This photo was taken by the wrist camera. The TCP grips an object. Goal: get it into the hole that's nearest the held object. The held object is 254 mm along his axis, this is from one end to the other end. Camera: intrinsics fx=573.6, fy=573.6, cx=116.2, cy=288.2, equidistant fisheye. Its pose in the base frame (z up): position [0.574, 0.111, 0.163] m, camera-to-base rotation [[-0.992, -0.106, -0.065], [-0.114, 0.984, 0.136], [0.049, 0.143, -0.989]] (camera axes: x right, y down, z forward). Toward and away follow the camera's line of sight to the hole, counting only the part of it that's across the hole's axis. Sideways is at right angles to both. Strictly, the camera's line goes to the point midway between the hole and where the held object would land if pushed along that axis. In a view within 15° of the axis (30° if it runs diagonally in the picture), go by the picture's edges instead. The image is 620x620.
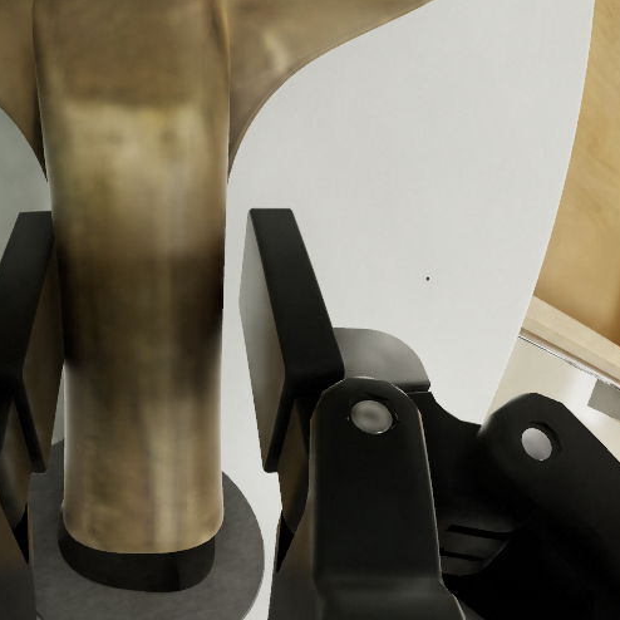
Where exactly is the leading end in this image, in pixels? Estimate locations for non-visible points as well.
x=143, y=510
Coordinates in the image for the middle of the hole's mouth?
x=138, y=531
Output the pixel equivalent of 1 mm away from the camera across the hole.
3.7
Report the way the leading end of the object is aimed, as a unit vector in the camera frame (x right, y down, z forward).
[0.04, 0.91, 0.41]
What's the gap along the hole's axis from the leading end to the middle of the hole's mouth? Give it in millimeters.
6.1 mm
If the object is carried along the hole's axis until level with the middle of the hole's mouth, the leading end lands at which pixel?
x=136, y=525
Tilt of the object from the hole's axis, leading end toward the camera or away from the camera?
Toward
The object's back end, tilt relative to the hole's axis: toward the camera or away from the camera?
Away
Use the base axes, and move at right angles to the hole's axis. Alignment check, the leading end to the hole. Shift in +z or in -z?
+z
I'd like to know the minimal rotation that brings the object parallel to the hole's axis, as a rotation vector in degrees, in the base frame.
[-11, -6, -13]
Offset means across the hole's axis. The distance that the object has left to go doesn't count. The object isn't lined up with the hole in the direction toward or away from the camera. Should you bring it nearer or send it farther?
Nearer
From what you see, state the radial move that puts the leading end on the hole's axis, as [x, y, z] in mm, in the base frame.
[-0.4, 0.8, 1.5]
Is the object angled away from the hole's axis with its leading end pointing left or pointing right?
Right
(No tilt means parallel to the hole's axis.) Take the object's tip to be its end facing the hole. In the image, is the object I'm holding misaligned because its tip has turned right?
Yes
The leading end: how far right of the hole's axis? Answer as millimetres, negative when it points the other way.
-1.0
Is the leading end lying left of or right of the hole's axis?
Left
